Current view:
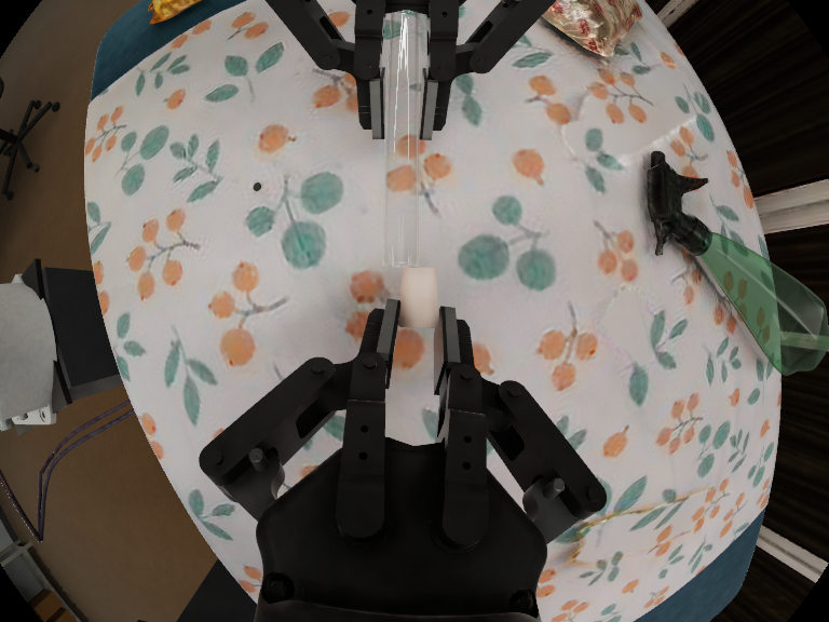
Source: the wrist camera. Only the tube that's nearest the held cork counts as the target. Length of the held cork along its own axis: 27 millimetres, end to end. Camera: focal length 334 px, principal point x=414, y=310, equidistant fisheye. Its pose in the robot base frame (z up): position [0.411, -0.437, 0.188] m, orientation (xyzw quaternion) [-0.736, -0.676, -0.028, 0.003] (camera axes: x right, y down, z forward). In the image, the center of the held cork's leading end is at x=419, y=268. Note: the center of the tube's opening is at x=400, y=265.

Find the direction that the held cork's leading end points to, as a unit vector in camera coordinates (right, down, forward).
[0.01, -1.00, -0.07]

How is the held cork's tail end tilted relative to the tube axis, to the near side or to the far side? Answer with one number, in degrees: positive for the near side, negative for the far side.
-2.3

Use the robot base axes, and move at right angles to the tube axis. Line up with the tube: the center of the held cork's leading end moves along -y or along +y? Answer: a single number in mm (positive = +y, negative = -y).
-8.7

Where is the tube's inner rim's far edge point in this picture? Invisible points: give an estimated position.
x=400, y=267

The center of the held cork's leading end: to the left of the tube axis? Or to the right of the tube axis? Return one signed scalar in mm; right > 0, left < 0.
+9.3

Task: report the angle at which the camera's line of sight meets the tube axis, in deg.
84.0°

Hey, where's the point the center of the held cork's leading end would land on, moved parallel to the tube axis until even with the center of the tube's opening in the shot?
x=419, y=260

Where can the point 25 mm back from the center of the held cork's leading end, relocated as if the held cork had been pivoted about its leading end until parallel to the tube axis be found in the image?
x=419, y=322

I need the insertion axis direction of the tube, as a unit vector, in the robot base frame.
[-1.00, 0.09, 0.00]

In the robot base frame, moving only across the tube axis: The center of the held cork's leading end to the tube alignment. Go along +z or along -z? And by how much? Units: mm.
Unclear from this view: probably between 35.0 mm -z and 12.0 mm -z. A closer look or another angle would help.

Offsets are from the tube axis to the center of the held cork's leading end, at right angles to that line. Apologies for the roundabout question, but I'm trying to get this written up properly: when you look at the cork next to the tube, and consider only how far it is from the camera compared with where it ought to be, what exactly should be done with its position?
Move it farther from the camera

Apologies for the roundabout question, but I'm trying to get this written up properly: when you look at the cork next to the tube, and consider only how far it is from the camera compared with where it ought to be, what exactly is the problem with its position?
It's too close to the camera

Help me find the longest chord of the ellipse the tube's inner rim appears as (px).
33 px

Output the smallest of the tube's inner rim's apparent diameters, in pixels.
3 px

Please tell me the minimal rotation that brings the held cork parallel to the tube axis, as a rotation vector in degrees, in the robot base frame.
[0, -2, 0]

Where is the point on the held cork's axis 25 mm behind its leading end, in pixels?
x=419, y=322

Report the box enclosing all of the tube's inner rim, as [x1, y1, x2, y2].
[384, 263, 416, 267]

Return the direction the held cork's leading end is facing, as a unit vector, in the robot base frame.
[-1.00, 0.09, 0.04]
